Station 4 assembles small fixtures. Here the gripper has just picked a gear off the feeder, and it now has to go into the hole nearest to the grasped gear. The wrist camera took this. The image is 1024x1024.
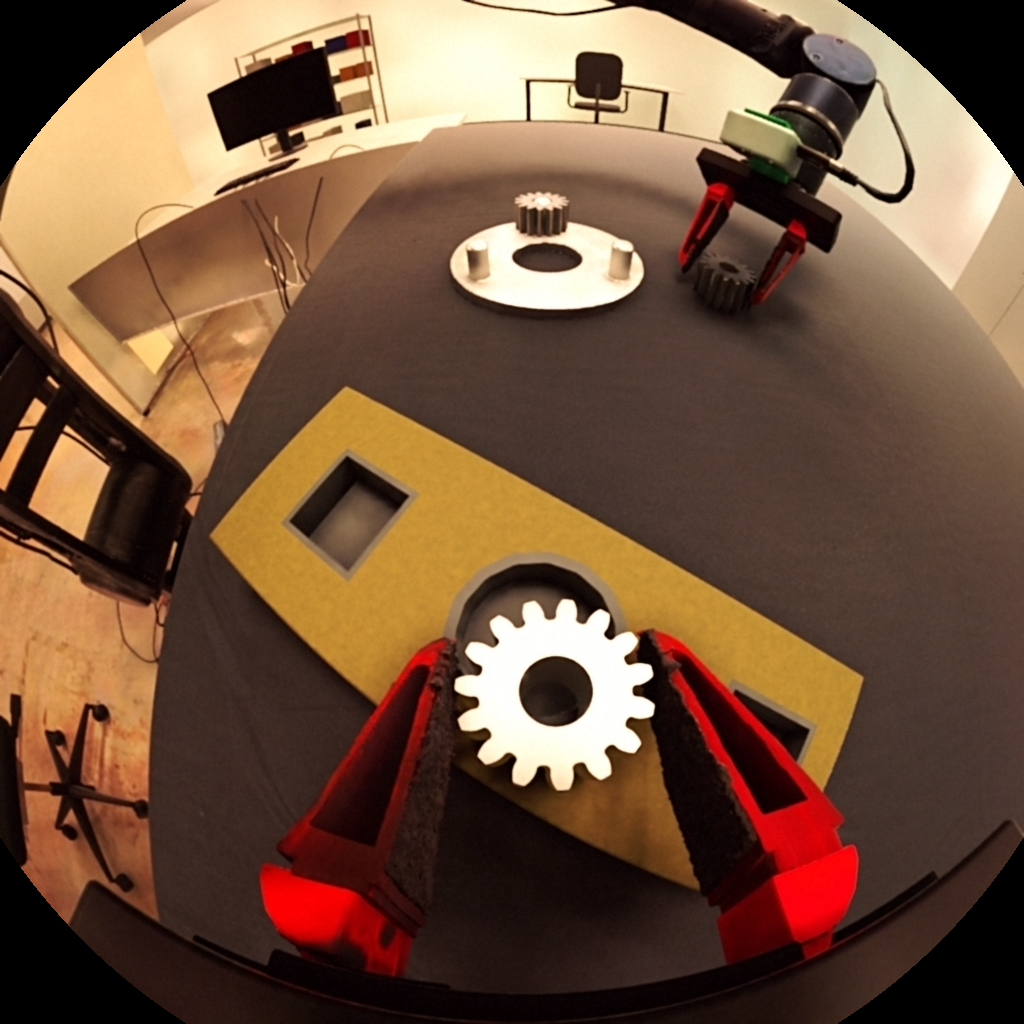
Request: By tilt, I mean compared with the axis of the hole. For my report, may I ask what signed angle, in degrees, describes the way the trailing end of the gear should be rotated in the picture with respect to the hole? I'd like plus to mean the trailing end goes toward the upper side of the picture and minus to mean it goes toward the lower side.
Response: -8.6°
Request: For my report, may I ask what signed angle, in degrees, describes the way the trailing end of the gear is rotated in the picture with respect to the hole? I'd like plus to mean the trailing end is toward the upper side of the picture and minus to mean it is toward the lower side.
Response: +8.6°
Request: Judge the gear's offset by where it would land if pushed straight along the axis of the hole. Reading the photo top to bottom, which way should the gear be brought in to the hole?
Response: Toward the top
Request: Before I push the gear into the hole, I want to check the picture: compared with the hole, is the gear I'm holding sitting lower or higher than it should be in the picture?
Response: lower
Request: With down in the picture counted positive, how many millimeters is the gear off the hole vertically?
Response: 20 mm
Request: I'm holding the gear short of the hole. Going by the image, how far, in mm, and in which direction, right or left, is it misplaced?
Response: 3 mm, right
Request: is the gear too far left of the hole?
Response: no
